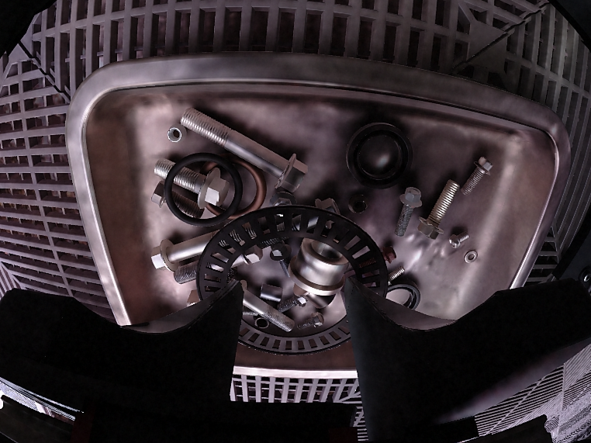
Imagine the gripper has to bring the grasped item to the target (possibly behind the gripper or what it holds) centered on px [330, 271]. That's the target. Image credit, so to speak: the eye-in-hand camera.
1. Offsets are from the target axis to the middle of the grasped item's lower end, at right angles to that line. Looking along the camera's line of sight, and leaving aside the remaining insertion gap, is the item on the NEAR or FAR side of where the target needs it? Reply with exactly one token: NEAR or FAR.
FAR
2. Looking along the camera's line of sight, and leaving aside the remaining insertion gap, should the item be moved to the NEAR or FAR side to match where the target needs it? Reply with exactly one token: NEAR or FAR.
NEAR
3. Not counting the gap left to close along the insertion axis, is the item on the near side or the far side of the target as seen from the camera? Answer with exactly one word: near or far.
far
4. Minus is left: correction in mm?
19 mm
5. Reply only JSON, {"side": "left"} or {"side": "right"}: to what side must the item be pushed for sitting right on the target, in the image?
{"side": "right"}
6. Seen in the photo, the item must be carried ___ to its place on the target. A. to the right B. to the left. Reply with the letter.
A
